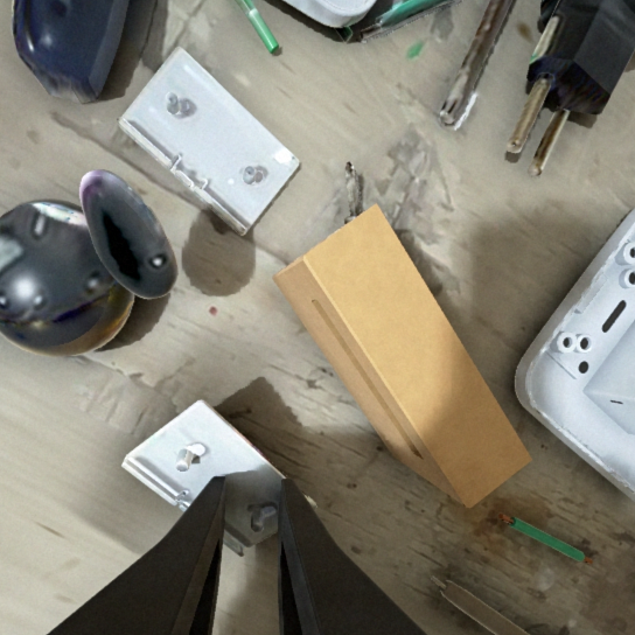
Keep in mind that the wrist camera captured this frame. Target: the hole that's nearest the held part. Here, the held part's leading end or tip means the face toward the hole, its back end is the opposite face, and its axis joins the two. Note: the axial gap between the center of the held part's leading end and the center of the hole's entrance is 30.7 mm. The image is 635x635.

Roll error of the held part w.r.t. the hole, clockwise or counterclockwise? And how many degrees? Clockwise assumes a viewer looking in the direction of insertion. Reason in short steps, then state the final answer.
Across its leading end, its midline runs from [203, 401] to [316, 504]
Matched to the hole, that would run from [207, 392] to [317, 517]
So it's rolled about 12° clockwise
=> clockwise, 12°

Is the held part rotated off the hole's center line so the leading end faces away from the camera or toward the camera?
toward

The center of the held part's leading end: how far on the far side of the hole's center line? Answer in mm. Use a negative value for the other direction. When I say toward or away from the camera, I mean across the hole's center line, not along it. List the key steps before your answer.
Leading end at [264, 456], hole at [368, 381]
Gap along the axis ≈ 30.7 mm
Pushed straight in, it lands at [364, 381]
Its miss has a component of 3.0 px away from the camera
Scale that way ≈ 0.95 px/mm
Offset = 3.0 / 0.95 = 3.2 mm
=> 3.2

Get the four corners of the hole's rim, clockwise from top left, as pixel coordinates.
[310, 300], [317, 299], [424, 460], [413, 453]

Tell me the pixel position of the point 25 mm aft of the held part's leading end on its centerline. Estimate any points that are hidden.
[191, 505]

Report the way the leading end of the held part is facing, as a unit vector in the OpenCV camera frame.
[0.76, -0.57, -0.31]
